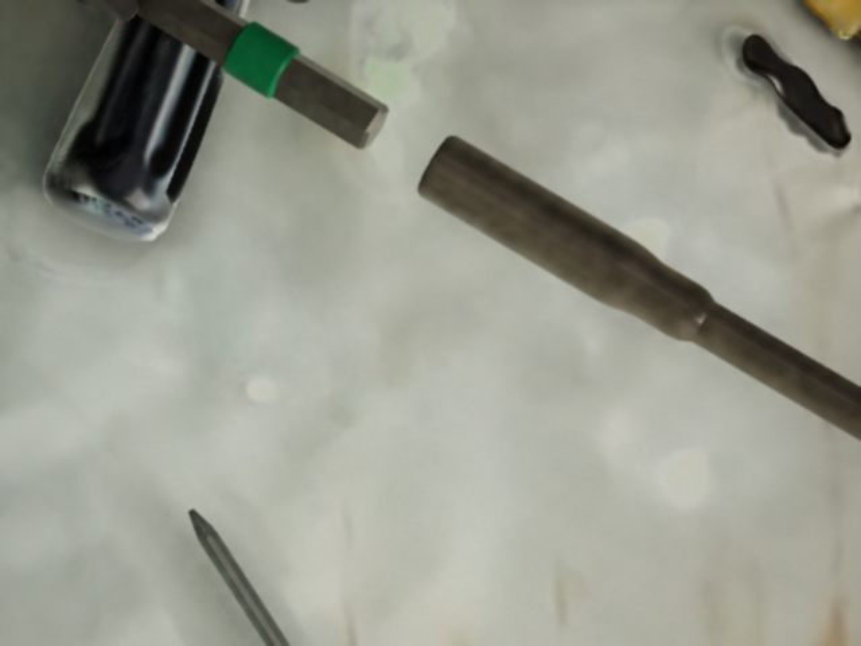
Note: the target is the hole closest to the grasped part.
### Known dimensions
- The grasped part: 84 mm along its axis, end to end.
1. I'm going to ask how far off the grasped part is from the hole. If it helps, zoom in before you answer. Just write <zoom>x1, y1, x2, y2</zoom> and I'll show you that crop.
<zoom>180, 0, 480, 300</zoom>
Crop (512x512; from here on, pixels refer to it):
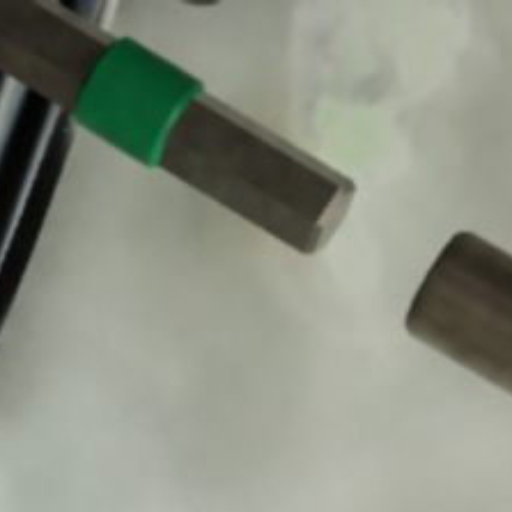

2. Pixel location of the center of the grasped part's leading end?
(335, 221)

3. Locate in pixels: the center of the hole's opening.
(433, 279)

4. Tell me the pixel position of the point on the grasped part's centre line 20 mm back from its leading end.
(168, 120)

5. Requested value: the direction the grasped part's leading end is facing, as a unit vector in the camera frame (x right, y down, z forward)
[0.85, 0.52, -0.12]

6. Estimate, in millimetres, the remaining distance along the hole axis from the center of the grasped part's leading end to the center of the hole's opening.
10.8 mm

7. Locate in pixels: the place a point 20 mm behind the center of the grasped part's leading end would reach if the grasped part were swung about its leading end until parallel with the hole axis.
(167, 123)

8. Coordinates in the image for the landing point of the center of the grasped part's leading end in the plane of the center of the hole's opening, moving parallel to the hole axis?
(426, 274)

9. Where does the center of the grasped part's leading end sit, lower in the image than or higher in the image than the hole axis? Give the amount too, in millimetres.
higher, 0.1 mm

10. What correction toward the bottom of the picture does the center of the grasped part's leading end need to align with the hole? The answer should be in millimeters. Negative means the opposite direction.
0.1

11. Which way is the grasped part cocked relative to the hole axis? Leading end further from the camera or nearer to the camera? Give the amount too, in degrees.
0°

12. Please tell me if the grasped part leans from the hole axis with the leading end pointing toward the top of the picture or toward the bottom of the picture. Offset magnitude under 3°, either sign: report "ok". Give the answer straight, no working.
ok

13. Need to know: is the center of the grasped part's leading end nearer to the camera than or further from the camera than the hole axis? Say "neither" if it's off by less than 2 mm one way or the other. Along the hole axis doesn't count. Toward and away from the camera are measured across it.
nearer
